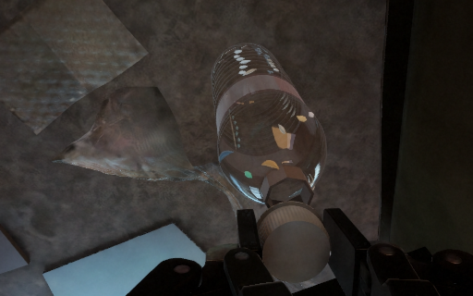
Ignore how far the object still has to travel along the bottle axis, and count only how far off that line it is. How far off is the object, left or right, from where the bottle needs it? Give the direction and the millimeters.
5.1 mm left
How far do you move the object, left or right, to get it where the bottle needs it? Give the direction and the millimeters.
5.1 mm right
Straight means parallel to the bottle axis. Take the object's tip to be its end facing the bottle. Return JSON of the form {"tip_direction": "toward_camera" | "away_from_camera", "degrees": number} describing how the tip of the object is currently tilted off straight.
{"tip_direction": "away_from_camera", "degrees": 15}
